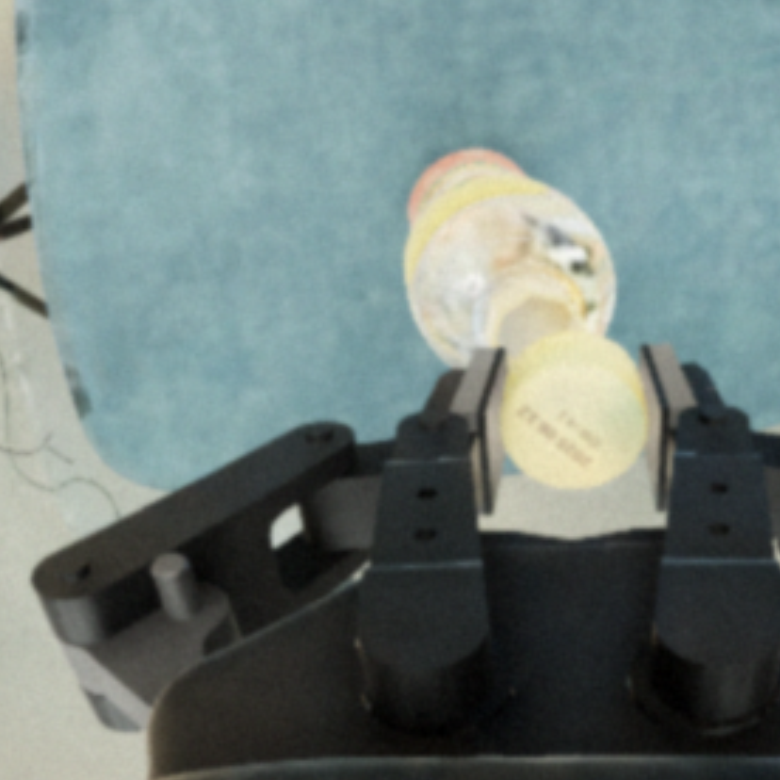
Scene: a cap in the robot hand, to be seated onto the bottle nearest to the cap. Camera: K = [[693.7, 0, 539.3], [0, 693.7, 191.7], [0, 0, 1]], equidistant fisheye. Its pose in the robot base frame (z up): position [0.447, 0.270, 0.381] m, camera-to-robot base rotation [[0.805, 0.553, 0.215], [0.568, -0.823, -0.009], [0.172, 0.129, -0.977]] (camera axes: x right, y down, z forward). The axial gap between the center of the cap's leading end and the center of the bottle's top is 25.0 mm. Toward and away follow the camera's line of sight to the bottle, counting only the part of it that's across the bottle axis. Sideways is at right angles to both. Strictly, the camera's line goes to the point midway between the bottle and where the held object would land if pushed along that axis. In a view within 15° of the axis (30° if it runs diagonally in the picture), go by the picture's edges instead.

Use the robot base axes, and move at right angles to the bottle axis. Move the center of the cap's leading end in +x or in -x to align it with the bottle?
-x

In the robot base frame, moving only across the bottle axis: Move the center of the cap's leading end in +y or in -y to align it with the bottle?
+y

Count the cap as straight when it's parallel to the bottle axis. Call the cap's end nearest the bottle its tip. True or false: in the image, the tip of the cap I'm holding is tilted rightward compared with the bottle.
True

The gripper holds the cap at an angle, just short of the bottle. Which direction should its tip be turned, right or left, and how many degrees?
Left, 12 degrees

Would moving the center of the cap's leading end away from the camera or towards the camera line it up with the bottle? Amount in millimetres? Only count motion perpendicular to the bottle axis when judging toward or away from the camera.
5.9 mm towards

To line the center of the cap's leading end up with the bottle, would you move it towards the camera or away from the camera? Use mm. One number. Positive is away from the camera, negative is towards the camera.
-5.9

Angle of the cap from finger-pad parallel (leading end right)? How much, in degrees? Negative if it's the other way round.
0

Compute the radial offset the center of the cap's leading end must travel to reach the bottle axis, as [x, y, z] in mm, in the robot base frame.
[-5.6, 2.1, 0.0]

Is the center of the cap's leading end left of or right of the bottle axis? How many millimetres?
0.8 mm right

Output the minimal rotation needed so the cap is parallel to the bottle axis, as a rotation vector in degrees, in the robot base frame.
[-8, 10, 0]

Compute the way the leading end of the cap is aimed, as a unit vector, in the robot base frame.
[0.17, 0.14, -0.98]
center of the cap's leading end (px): [573, 395]
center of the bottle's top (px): [539, 338]
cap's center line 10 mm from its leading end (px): [573, 415]
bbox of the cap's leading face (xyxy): [504, 330, 643, 454]
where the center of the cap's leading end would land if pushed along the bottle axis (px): [552, 355]
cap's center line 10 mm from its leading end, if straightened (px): [584, 414]
